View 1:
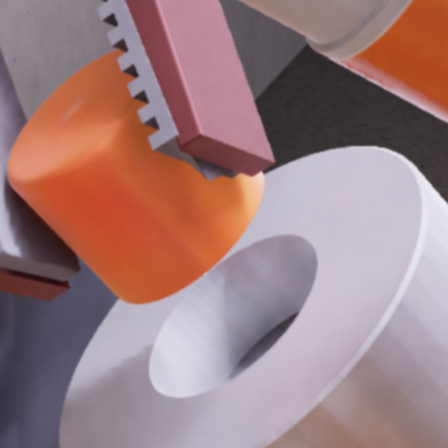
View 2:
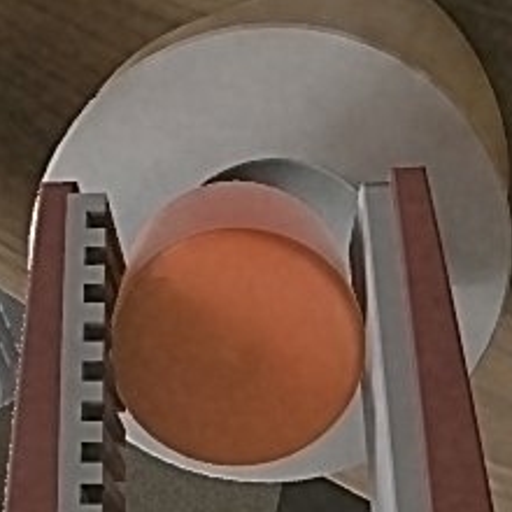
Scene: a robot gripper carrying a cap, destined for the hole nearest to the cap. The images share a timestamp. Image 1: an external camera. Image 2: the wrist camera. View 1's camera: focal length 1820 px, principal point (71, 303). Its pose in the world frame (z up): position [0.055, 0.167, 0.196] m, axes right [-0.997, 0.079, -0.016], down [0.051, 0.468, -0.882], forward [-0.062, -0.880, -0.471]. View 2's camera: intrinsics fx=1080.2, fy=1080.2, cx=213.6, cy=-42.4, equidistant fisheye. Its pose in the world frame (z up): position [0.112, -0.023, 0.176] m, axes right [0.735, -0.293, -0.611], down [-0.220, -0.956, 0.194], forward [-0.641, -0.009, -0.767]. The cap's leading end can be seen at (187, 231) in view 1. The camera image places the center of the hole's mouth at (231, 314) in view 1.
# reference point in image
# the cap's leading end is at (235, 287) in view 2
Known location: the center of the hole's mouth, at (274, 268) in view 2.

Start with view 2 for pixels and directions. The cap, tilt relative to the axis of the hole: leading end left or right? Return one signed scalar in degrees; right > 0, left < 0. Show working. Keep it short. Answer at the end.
Leading end at (235, 287)
20 mm back along its center line: (236, 340)
If it were straight, that would be at (239, 344)
The difference has a component of 1.7 px left
At about 9.46 px/mm, that's 1.7 / 9.46 = 0.2 mm
Its tail end leans asin(0.2 / 20) = 1° that way, so its leading end points right
Answer: 1

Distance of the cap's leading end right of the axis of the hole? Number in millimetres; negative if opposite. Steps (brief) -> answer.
Leading end at (235, 287), hole at (274, 268)
Gap along the axis ≈ 17.1 mm
Pushed straight in, it lands at (232, 250)
Its miss has a component of 38.7 px left
Scale that way ≈ 7.18 px/mm
Offset = 38.7 / 7.18 = 5.4 mm
Answer: -5.4

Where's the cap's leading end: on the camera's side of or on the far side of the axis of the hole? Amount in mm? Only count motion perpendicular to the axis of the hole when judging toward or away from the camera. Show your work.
View 2: leading end at (235, 287), hole at (274, 268)
View 1: leading end at (187, 231), hole at (231, 314)
Let g be the gap along the axis, d the offset away from view 2's camera, and s the offset to the right in view 2
s ≈ -5.4 mm
In view 2 it looks 1.5 mm out along the axis: 0.3 g + 0.95 d + 0.06 s = 1.5
In view 1 it looks 12.8 mm out along the axis: 0.89 g + 0.43 d + 0.17 s = 12.8
Solving: g = 17.1 mm, d = -3.5 mm
Answer: camera's side, 3.5 mm

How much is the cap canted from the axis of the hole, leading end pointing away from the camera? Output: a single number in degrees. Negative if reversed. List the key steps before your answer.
If it were straight, the cap would be seen about 18° from end-on
It's seen about 17° from end-on
Its tail end leans 18 - 17 = 1° towards the camera, so its leading end points away from the camera
Answer: 1
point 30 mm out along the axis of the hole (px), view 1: (101, 179)
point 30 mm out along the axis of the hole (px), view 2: (288, 343)
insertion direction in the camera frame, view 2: [0.00, -0.01, 1.00]
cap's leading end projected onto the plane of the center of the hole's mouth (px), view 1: (261, 308)

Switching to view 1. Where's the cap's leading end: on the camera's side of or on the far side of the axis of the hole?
camera's side

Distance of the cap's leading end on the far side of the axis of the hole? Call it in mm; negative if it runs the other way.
-5.2
